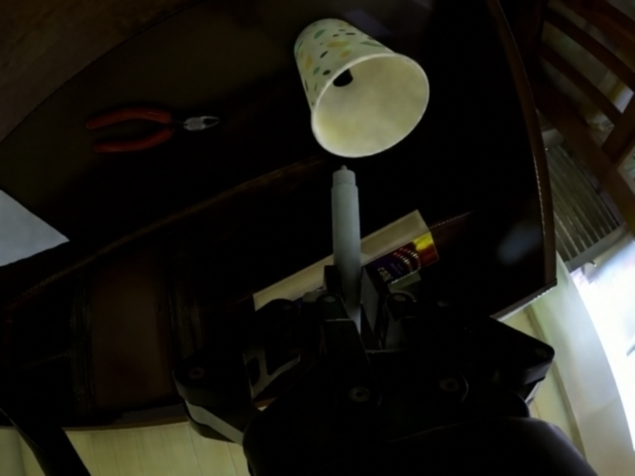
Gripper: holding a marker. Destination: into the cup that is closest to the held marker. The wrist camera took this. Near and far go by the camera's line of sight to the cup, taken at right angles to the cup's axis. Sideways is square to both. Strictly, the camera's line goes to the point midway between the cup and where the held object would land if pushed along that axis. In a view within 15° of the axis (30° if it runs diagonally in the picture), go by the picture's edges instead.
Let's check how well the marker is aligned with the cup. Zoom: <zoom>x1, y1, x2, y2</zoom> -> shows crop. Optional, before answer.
<zoom>210, 0, 550, 340</zoom>
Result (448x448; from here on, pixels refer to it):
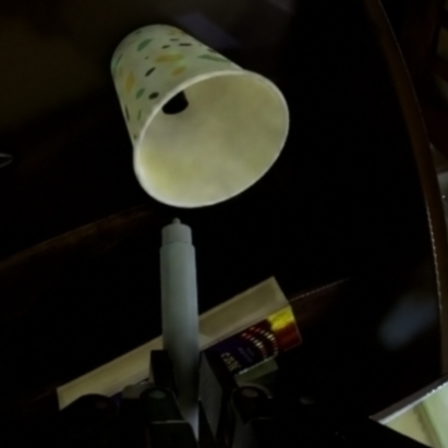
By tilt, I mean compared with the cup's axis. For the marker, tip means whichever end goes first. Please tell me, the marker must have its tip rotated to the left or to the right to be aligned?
To the left.
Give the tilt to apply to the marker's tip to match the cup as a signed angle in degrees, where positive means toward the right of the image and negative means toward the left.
-21.4°
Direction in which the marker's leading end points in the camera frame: [0.00, -0.96, 0.27]
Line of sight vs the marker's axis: 61.0 deg
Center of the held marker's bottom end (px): [175, 218]
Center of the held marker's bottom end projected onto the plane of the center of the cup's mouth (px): [155, 178]
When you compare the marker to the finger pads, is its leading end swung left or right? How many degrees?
Left, 0.3 deg
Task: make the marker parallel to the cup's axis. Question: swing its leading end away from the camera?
Yes
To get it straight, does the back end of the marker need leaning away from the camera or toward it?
Toward the camera
